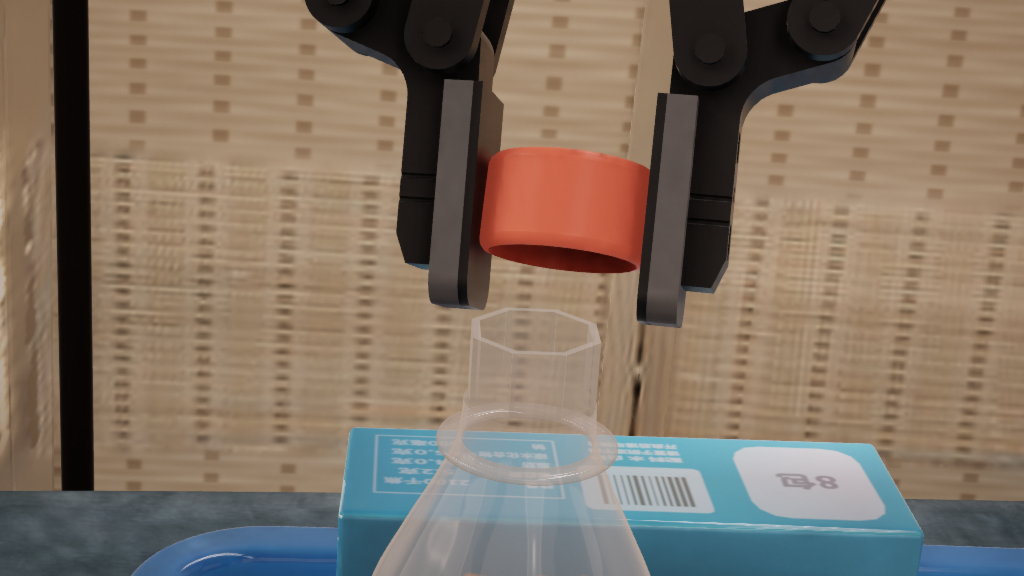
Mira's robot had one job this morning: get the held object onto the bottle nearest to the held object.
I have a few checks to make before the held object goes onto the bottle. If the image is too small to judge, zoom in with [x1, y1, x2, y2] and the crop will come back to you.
[390, 160, 710, 480]
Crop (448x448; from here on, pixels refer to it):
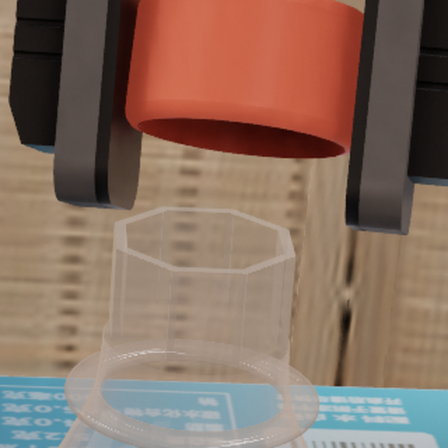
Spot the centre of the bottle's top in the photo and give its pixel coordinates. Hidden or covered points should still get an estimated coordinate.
(204, 238)
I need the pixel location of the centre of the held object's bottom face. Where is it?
(241, 139)
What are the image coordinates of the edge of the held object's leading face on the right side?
(359, 153)
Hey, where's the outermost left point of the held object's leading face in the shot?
(123, 124)
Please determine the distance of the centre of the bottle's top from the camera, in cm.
29.4 cm
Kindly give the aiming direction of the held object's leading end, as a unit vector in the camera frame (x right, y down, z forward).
[-0.13, 0.98, -0.13]
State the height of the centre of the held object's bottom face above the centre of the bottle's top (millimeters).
14.7 mm
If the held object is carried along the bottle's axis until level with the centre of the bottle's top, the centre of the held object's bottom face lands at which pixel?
(232, 250)
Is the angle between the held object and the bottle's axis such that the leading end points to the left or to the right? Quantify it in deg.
left, 3°
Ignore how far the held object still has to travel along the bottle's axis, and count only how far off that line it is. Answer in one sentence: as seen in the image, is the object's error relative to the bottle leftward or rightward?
Its error is rightward.
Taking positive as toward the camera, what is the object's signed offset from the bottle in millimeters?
+3.4 mm
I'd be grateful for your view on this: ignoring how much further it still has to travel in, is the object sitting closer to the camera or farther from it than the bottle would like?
closer
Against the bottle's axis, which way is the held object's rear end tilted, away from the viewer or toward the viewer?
away
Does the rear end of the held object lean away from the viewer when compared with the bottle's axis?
yes
